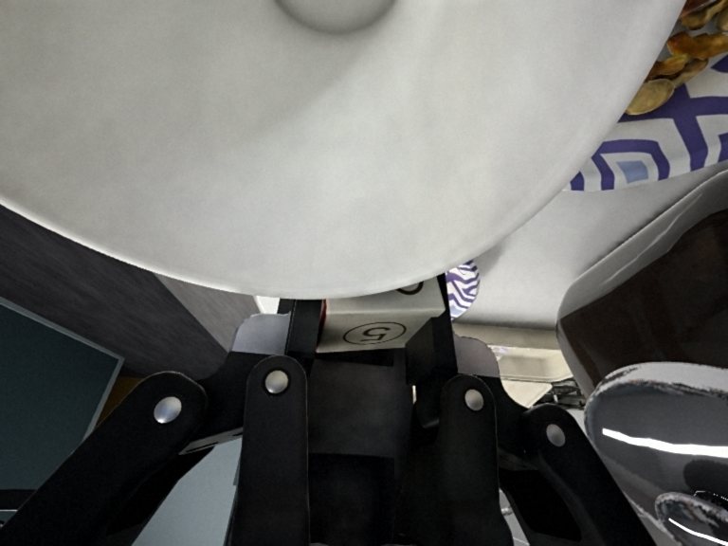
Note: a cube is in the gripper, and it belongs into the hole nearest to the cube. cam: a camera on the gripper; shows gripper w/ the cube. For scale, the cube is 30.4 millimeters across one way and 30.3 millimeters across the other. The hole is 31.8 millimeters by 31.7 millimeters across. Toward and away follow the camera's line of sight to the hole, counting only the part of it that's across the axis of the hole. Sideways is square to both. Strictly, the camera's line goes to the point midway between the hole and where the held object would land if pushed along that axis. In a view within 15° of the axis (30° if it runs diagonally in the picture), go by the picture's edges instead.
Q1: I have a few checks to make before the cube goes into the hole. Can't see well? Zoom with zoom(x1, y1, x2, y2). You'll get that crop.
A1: zoom(270, 220, 450, 400)
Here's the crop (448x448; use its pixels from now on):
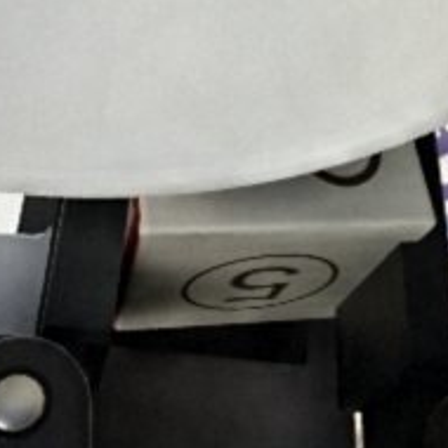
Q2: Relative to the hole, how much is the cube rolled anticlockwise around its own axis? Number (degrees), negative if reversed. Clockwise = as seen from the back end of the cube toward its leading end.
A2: 10
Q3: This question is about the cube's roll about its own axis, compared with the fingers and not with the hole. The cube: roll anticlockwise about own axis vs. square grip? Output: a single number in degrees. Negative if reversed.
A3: 10
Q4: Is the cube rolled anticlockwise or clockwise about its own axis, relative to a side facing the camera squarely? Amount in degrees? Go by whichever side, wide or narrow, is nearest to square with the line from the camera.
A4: Anticlockwise, 29 degrees
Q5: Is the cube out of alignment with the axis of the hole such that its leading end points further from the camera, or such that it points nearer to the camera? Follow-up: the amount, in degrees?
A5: 0 degrees
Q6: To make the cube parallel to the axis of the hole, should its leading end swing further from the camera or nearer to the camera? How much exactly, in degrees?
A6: 0 degrees
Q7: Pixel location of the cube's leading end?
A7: [218, 217]
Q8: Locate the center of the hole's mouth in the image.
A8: [206, 249]
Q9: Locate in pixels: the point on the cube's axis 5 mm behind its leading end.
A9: [225, 202]
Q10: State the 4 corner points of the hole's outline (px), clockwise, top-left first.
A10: [114, 144], [306, 172], [307, 366], [84, 342]
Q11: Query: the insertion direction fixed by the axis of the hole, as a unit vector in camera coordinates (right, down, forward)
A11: [-0.21, 0.51, 0.84]
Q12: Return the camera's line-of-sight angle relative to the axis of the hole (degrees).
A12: 24 degrees
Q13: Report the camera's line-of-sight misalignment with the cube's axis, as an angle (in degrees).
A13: 27 degrees
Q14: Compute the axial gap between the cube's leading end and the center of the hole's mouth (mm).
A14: 10.9 mm
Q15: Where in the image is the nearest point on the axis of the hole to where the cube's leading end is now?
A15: [219, 219]
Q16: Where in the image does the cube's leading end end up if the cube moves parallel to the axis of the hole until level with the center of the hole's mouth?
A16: [204, 247]
